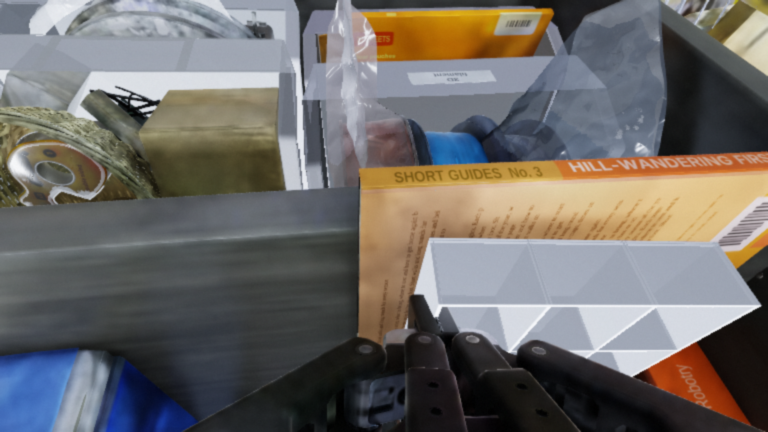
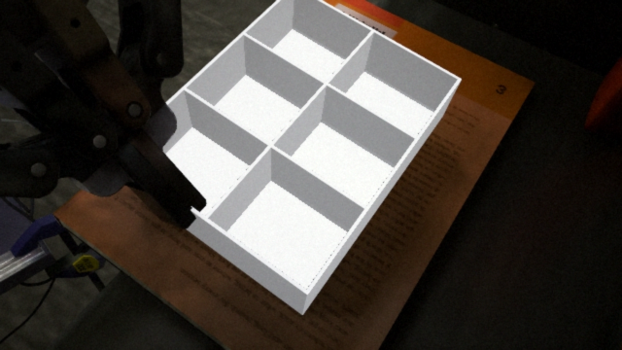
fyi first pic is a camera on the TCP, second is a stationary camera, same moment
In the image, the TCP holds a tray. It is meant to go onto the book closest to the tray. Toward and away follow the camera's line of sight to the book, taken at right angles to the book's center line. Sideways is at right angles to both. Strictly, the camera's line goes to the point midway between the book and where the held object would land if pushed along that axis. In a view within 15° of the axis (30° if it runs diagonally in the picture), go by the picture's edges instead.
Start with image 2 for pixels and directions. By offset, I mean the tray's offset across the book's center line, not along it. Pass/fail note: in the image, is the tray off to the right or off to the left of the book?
Off to the left

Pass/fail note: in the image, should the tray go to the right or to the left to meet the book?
To the right

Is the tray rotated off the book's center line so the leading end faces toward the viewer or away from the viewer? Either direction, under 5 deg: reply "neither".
away

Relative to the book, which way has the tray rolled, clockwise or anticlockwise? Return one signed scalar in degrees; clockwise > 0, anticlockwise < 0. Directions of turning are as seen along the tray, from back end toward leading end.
0

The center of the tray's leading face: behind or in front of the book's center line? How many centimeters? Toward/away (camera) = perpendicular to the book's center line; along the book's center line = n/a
1.79 cm in front

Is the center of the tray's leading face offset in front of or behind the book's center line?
in front

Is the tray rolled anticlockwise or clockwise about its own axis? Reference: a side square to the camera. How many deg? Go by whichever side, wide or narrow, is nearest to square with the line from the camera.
31 deg clockwise
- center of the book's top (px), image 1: (565, 277)
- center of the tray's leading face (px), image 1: (534, 293)
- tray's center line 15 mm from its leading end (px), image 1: (543, 322)
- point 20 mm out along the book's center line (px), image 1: (583, 312)
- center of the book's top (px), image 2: (328, 137)
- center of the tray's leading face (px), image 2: (296, 150)
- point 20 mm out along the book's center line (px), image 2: (333, 110)
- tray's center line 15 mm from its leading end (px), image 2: (298, 131)
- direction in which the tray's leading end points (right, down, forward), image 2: [-0.08, 0.47, 0.88]
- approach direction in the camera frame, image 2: [-0.09, 0.57, 0.82]
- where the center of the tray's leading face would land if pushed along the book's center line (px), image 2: (294, 162)
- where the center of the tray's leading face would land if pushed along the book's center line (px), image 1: (527, 275)
